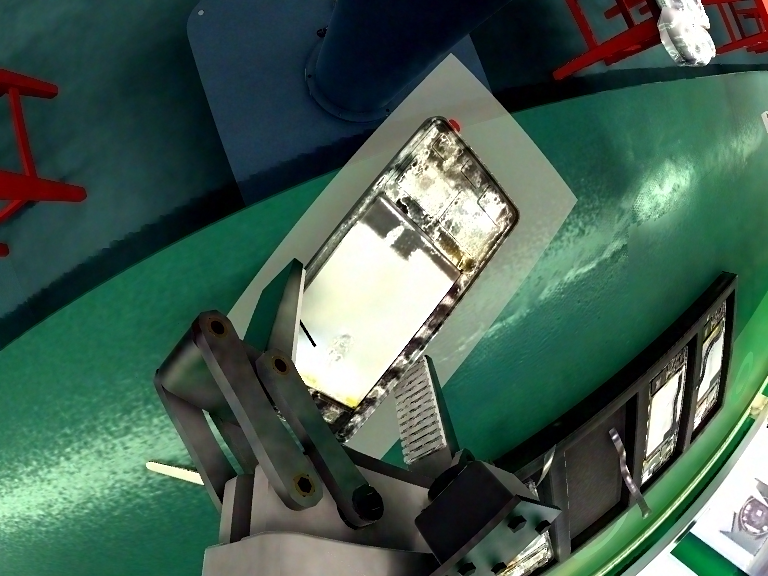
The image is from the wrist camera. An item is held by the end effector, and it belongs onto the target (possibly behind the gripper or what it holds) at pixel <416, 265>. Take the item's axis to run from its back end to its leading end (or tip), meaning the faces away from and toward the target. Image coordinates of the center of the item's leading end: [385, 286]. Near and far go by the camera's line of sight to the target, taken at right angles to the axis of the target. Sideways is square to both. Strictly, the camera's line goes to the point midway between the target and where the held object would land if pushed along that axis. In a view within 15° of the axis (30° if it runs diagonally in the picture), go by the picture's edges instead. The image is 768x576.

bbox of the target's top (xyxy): [198, 52, 578, 462]
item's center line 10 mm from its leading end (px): [393, 292]
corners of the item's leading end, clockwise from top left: [439, 103], [521, 205], [339, 440], [219, 384]
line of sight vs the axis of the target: 23°
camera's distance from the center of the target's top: 19.1 cm
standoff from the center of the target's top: 10.2 mm
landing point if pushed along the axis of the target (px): [379, 282]

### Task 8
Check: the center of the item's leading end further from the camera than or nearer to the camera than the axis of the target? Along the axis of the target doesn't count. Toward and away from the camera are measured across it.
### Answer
nearer

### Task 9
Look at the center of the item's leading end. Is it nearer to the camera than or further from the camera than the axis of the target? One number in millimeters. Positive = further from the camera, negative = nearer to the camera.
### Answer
-13.8

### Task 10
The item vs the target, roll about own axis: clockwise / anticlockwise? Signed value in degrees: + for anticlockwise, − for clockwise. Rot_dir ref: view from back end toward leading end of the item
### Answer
+1

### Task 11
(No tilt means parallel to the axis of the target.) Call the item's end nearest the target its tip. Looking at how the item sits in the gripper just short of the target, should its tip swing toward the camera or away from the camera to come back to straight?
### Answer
Its tip should swing 10° away from the camera.

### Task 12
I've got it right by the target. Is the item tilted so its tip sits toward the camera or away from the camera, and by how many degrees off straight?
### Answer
Tip toward the camera, 10°

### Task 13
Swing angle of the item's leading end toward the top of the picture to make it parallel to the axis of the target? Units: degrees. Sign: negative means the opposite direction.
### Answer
-2
